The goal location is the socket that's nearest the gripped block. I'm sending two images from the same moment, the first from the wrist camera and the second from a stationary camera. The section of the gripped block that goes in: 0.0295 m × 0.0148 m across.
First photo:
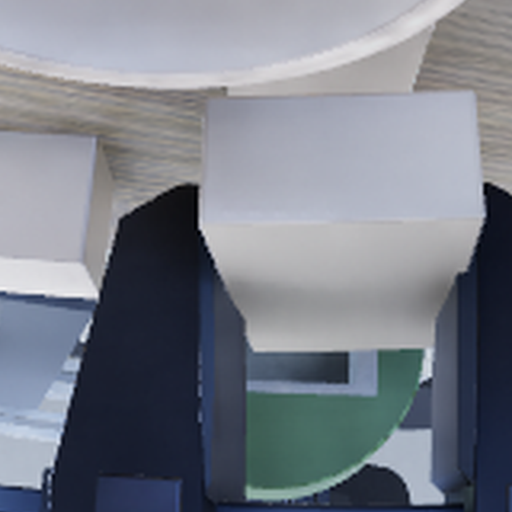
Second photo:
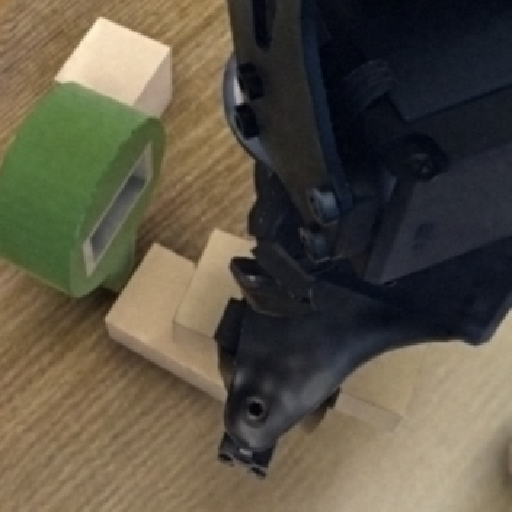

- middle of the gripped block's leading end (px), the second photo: (192,284)
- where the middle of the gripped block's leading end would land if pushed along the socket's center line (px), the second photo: (99,238)
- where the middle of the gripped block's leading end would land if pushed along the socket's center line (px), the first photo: (334,345)
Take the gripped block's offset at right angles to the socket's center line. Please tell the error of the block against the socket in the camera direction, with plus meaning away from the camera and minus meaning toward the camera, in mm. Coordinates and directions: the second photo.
-5.4 mm
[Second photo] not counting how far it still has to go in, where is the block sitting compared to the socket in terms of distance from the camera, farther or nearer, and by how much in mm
nearer, 5.4 mm
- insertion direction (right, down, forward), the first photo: [-0.02, 0.50, 0.87]
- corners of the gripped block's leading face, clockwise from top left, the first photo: (254,262), (438,258), (442,348), (252,352)
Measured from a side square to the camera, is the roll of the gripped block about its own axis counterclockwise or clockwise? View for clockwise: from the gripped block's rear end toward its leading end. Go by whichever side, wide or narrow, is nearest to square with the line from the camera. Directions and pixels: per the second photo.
clockwise
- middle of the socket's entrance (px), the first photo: (273,338)
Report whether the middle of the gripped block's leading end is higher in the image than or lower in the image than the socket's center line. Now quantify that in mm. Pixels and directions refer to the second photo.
lower, 10.0 mm
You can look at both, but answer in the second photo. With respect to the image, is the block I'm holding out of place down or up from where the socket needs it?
down
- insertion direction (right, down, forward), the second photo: [-0.85, -0.40, 0.35]
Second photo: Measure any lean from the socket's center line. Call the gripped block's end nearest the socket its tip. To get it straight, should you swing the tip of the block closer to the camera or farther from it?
farther
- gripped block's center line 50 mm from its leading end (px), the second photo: (377,356)
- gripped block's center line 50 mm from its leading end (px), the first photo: (340,190)
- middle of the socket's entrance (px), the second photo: (119,209)
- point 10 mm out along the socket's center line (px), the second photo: (150,223)
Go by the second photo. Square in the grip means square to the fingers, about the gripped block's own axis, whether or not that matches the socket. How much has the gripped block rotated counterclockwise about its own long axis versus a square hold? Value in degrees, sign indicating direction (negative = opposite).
1
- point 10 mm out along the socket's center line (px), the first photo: (273,325)
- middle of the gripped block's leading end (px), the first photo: (346,305)
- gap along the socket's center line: 29.1 mm
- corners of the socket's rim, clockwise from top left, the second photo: (145,152), (146,181), (94,265), (89,238)
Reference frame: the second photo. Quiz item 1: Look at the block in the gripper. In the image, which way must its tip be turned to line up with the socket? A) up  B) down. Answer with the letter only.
A
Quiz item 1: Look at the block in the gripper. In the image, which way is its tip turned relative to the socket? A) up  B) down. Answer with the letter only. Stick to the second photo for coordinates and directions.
B
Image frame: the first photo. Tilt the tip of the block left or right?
Left
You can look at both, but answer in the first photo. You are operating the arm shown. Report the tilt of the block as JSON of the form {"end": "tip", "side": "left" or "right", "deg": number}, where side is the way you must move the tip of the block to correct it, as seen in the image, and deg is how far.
{"end": "tip", "side": "left", "deg": 5}
